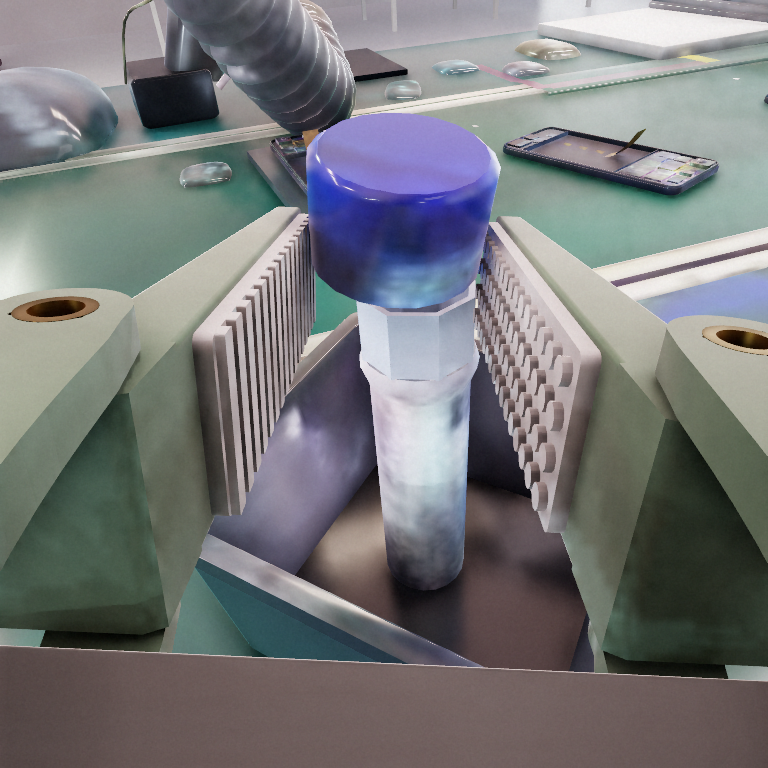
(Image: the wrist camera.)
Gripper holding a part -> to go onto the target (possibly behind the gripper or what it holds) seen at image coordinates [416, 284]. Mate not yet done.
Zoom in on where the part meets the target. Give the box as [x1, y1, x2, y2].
[160, 50, 580, 470]
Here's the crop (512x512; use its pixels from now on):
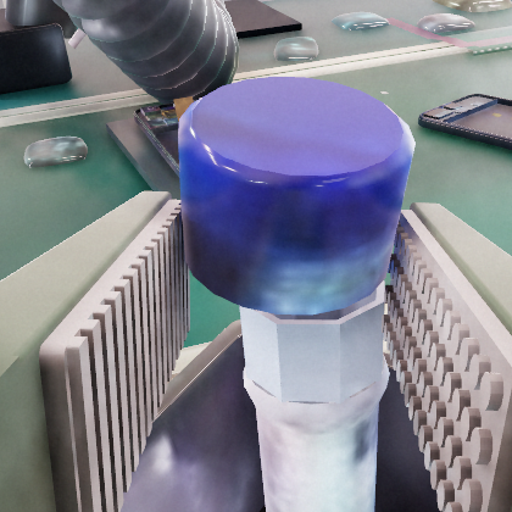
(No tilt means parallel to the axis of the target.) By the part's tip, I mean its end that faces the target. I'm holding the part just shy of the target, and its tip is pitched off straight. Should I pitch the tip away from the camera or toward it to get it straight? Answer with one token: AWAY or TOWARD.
TOWARD
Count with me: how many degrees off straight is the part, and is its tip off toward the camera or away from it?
8.5 degrees, away from the camera.
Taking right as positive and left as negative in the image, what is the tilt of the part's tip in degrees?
-6.8°
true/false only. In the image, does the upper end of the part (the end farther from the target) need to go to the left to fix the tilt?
true
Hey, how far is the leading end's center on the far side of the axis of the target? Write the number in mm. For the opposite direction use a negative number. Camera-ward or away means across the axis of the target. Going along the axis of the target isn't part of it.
-11.6
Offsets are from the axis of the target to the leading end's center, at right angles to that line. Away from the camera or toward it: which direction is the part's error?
Toward the camera.
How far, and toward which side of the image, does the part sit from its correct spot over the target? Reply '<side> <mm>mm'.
left 4.4mm
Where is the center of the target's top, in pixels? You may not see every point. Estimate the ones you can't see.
[313, 286]
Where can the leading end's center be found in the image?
[286, 248]
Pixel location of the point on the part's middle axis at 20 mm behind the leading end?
[296, 132]
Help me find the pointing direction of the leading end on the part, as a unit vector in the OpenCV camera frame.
[-0.06, 0.68, 0.73]
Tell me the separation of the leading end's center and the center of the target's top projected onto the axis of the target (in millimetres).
13.9 mm
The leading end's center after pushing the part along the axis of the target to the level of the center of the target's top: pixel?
[290, 319]
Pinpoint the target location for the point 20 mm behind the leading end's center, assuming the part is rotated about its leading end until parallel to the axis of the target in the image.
[280, 124]
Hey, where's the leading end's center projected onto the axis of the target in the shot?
[311, 217]
